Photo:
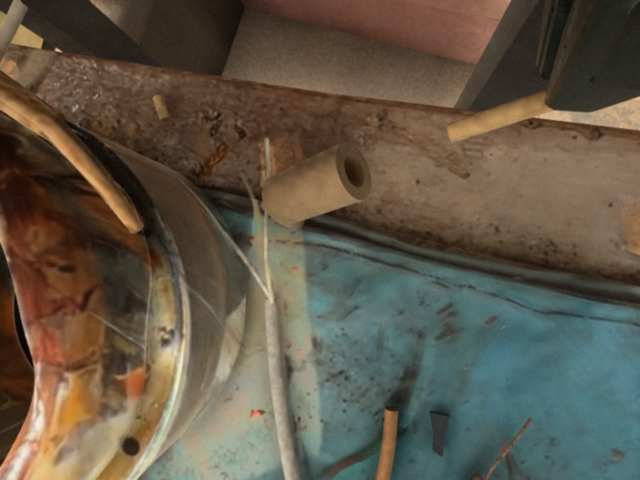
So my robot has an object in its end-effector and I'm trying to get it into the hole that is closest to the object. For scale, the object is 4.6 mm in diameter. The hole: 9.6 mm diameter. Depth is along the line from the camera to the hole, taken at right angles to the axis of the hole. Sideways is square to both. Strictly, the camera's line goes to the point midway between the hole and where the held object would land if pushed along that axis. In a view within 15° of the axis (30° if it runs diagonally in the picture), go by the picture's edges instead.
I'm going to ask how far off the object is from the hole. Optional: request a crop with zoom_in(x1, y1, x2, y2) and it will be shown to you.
zoom_in(270, 0, 560, 290)
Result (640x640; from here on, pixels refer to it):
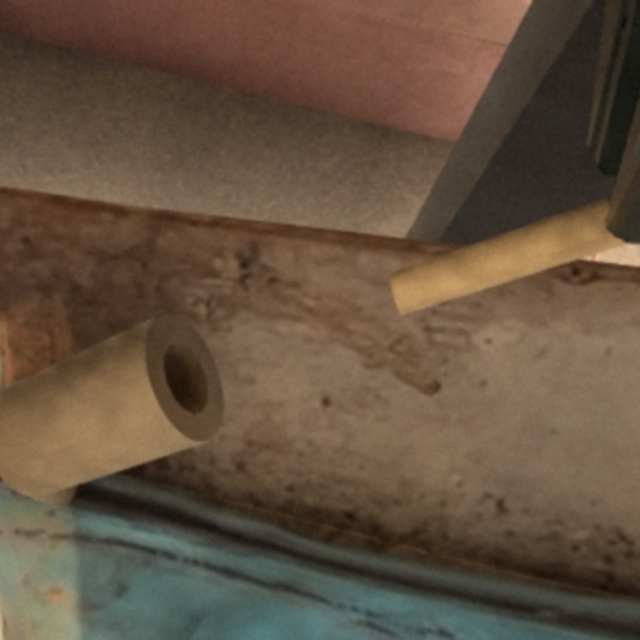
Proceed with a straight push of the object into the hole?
Not yet. Swing the object's back end 4 degrees toward the top of the picture and 7 degrees toward the viewer, pivoting on its leading end. Then slide it straight in.
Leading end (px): (396, 294)
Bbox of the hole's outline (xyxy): [163, 342, 208, 414]
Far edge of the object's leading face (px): (400, 292)
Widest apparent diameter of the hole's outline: 74 px
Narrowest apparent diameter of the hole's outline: 39 px
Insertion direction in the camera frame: [-0.75, 0.20, 0.63]
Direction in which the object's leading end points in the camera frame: [-0.83, 0.18, 0.53]
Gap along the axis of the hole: 27.5 mm
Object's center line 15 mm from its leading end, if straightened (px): (552, 232)
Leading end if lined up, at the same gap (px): (396, 294)
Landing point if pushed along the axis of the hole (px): (186, 377)
